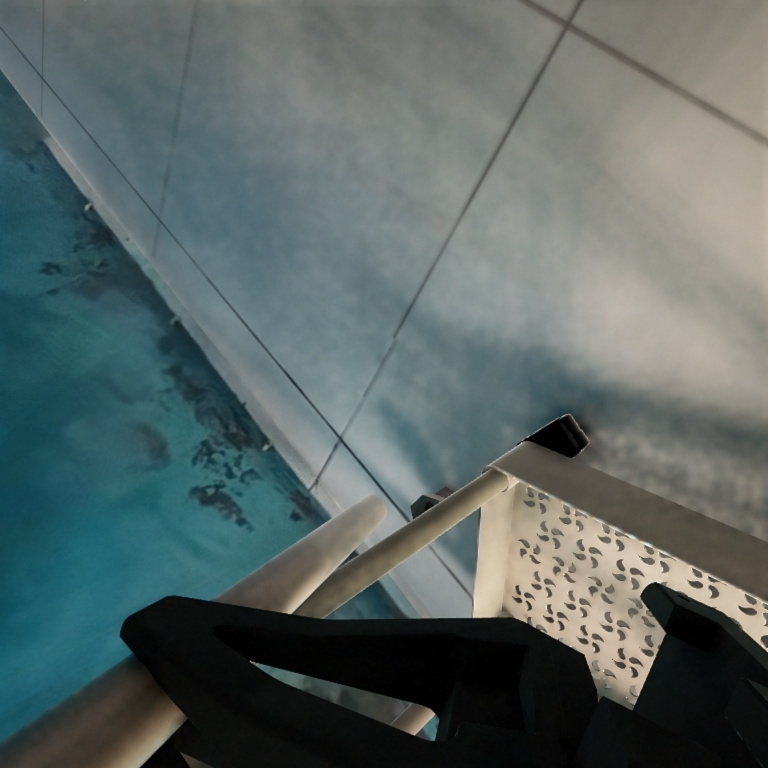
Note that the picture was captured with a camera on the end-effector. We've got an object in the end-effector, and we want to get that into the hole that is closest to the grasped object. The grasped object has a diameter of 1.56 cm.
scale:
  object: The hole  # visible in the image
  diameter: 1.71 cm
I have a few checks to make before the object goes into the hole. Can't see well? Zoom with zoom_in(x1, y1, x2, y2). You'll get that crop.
zoom_in(300, 390, 500, 590)
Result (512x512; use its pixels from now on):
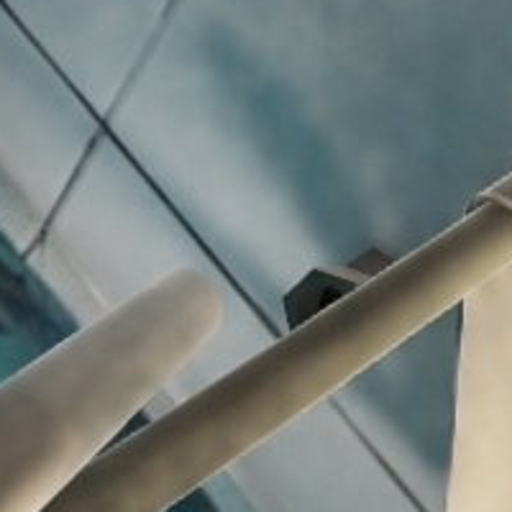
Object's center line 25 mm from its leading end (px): (154, 331)
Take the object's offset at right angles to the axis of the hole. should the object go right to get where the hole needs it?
no
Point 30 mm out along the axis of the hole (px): (299, 316)
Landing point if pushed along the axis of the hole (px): (349, 288)
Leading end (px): (184, 307)
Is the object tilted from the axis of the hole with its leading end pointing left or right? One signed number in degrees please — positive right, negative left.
-6
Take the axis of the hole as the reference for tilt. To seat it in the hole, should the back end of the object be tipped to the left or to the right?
left
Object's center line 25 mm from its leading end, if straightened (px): (141, 312)
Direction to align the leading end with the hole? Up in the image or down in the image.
Down
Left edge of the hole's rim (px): (296, 311)
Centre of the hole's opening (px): (322, 312)
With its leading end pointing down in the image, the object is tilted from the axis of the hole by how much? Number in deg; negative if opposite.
-8
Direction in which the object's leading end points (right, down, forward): [0.20, 0.05, 0.98]
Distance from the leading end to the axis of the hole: 11.3 mm
